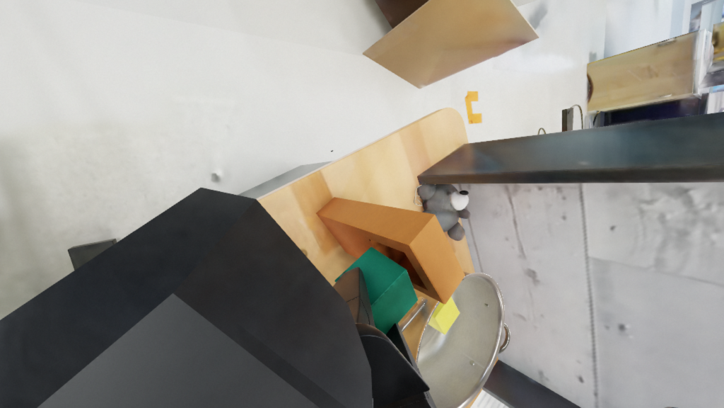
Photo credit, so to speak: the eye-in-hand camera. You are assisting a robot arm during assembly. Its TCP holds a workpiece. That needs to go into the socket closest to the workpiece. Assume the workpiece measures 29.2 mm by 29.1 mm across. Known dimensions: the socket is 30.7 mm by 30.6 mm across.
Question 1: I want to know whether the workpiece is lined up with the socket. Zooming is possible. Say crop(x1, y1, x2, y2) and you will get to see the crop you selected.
crop(360, 220, 460, 320)
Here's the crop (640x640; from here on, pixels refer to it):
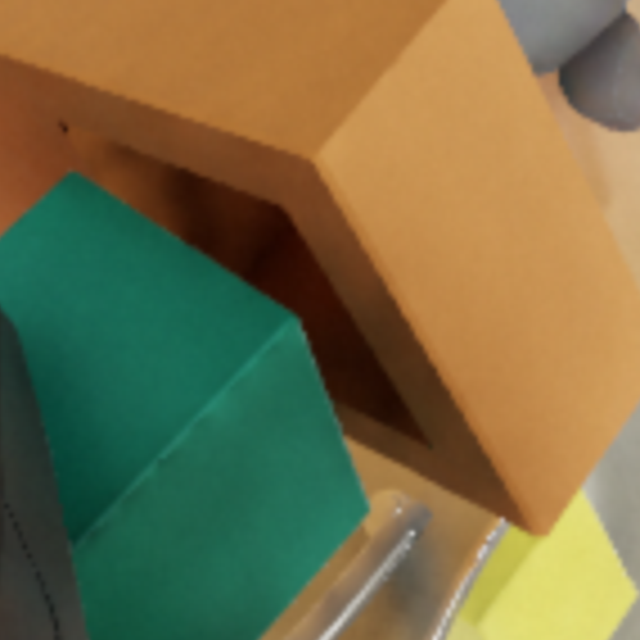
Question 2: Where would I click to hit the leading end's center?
(221, 334)
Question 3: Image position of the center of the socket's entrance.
(237, 278)
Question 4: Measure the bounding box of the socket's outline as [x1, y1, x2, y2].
[56, 119, 434, 450]
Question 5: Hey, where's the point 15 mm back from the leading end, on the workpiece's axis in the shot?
(107, 452)
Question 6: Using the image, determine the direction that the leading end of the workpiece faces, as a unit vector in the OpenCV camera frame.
[0.72, -0.59, 0.36]
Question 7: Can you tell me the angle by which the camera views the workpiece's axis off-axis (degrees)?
74 deg
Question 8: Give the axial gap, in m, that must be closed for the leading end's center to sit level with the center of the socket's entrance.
0.0030 m
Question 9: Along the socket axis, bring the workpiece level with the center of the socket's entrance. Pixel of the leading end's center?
(241, 310)
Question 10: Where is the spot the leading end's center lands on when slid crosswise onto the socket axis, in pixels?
(216, 302)
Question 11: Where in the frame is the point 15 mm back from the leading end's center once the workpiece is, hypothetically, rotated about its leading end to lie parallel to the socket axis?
(116, 461)
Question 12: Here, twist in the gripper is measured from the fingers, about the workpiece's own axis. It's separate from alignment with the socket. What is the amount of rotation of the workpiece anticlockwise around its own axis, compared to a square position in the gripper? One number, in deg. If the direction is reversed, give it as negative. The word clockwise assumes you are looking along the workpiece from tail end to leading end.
-14
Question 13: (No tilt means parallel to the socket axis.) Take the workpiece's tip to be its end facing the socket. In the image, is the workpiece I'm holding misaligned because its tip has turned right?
Yes
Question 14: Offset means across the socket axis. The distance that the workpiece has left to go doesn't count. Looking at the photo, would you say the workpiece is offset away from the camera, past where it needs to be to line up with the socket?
Yes
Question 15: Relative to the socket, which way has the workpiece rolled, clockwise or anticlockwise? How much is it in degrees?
Clockwise, 11 deg
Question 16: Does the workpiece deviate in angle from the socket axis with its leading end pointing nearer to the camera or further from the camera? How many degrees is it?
Further, 1 deg
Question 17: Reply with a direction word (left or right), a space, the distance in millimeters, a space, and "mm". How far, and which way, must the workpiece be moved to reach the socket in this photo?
left 2.1 mm
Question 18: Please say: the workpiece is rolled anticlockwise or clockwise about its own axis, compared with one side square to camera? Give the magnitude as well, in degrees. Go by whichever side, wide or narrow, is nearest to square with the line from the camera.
Anticlockwise, 36 deg
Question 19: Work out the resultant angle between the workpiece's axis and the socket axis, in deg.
4 deg
